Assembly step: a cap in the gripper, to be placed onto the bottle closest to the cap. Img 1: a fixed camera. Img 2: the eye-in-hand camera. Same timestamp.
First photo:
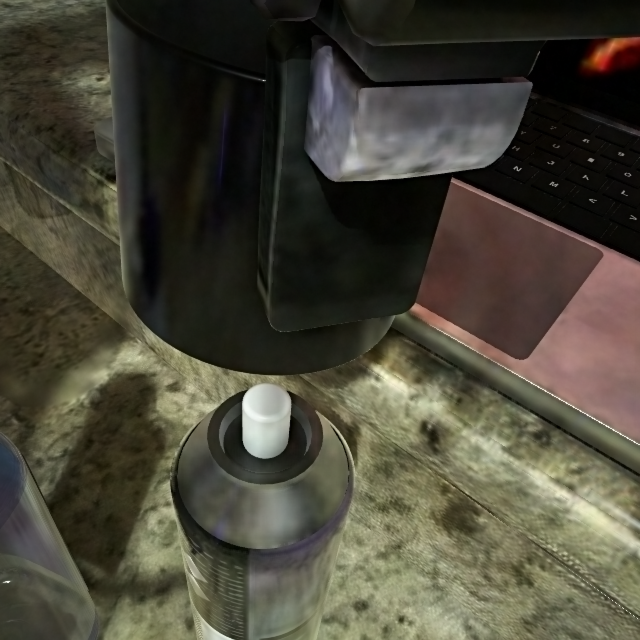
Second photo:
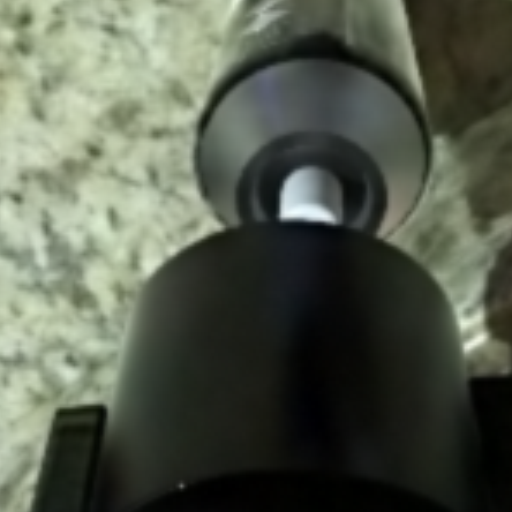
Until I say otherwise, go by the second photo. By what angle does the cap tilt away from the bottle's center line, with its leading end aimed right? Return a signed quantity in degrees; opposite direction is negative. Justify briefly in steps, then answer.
Leading end at [292, 359]
20 mm back along its center line: [291, 455]
If it were straight, that would be at [288, 445]
The difference has a component of 3.2 px right
At about 7.3 px/mm, that's 3.2 / 7.3 = 0.4 mm
Its rear end leans asin(0.4 / 20) = 1° that way, so its leading end points left
Answer: -1
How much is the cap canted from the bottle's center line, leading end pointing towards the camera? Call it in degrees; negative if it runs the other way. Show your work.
If it were straight, the cap would be seen about 36° from end-on
It's seen about 41° from end-on
Its rear end leans 41 - 36 = 5° farther from the camera, so its leading end points closer to the camera
Answer: 5
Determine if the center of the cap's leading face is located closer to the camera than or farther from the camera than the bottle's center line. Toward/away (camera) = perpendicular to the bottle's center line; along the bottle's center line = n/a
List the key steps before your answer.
The second photo: leading end at [292, 359], bottle at [310, 234]
The first photo: leading end at [264, 274], bottle at [267, 399]
Let g be the gap along the axis, d the offset away from the second photo's camera, and s the offset to the right in the second photo
s ≈ -2.2 mm
In the second photo it looks 19.0 mm out along the axis: 0.49 g + 0.87 d + 0.01 s = 19.0
In the first photo it looks -1.4 mm across the axis (right is positive): 0.99 d - 0.16 s = -1.4
Solving: g = 42.0 mm, d = -1.8 mm
Answer: closer
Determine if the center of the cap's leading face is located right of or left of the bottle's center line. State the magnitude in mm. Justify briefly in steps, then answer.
Leading end at [292, 359], bottle at [310, 234]
Gap along the axis ≈ 42.1 mm
Pushed straight on, it lands at [298, 226]
Its miss has a component of 12.0 px left
Scale that way ≈ 5.4 px/mm
Offset = 12.0 / 5.4 = 2.2 mm
Answer: left, 2.2 mm
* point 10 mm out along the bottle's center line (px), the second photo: [309, 262]
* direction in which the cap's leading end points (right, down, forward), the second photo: [-0.03, -0.64, 0.77]
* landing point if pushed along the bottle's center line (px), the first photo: [261, 407]
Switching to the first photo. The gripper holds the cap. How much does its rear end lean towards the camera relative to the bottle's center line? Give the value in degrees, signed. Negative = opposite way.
-2
